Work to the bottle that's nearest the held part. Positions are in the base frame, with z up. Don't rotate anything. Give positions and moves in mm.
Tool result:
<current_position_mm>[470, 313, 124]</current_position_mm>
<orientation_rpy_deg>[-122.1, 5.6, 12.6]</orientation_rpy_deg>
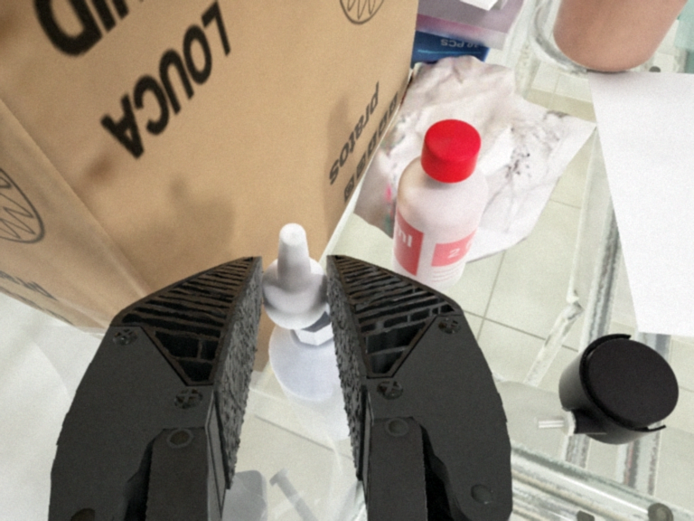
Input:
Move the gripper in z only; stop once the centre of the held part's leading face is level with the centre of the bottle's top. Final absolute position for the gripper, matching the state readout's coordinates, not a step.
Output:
[470, 313, 119]
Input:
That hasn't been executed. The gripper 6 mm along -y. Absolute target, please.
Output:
[470, 307, 124]
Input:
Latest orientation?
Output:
[-122.1, 5.6, 12.6]
